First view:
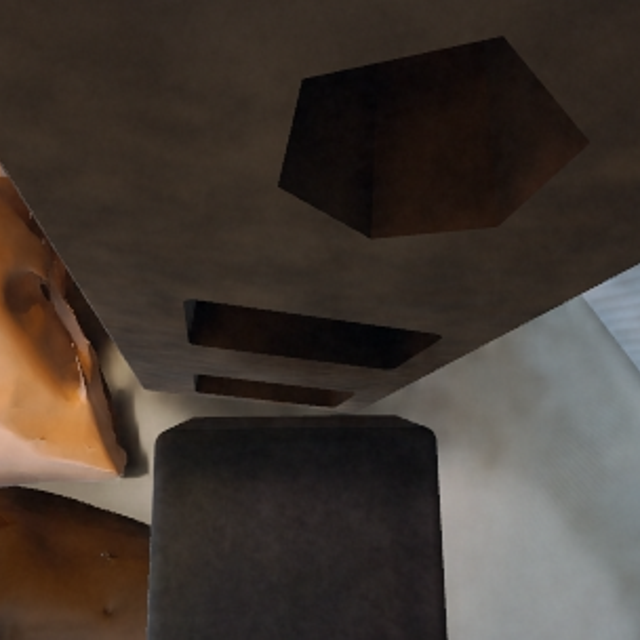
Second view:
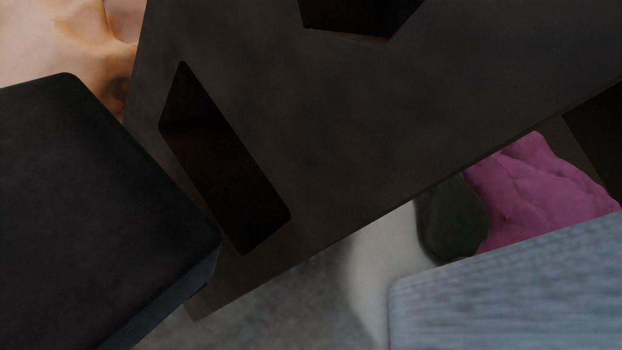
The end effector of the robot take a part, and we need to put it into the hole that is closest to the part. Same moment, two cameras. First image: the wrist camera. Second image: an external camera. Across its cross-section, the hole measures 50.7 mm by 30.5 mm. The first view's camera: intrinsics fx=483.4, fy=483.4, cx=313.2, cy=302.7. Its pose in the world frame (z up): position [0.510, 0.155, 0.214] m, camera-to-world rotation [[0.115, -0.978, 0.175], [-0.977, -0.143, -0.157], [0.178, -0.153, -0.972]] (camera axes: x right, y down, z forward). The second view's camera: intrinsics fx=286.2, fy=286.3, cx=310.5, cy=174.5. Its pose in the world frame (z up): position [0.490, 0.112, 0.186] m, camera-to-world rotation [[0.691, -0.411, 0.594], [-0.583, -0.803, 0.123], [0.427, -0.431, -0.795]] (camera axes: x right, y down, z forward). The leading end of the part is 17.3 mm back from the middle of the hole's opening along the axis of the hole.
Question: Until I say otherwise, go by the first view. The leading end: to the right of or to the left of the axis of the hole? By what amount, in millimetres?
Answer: 0.4 mm left
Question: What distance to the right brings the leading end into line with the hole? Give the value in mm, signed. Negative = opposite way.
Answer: 0.4
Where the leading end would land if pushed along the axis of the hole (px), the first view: x=303, y=338
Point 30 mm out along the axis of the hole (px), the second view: x=91, y=207
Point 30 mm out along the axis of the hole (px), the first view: x=292, y=488
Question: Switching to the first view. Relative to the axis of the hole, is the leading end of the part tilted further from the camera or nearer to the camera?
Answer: Nearer
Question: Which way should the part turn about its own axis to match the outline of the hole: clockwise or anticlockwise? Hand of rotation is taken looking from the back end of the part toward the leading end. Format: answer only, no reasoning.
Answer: Clockwise
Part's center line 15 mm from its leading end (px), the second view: x=83, y=219
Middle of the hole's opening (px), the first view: x=305, y=340
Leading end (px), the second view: x=153, y=181
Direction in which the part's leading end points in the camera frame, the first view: [-0.01, -0.99, 0.15]
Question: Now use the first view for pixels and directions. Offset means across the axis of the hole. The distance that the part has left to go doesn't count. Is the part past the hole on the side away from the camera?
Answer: No
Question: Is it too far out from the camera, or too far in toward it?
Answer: Too far in toward the camera, 1.5 mm.
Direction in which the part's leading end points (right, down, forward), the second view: [0.61, -0.51, 0.60]
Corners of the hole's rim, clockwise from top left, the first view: x=182, y=297, x=446, y=335, x=392, y=370, x=188, y=344
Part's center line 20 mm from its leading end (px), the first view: x=297, y=526
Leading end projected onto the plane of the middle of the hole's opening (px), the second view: x=214, y=160
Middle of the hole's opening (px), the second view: x=214, y=165
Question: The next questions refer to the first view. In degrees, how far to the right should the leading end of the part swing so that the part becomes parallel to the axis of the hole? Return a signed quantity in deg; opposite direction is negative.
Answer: 5.4
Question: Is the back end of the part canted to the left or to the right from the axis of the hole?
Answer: Right
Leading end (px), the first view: x=296, y=420
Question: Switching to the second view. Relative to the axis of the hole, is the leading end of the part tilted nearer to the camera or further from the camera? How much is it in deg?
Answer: 8.2° nearer
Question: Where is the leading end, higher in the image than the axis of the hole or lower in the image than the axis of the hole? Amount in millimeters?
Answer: 1.1 mm higher
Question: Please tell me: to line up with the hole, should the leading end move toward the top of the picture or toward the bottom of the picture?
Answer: Down
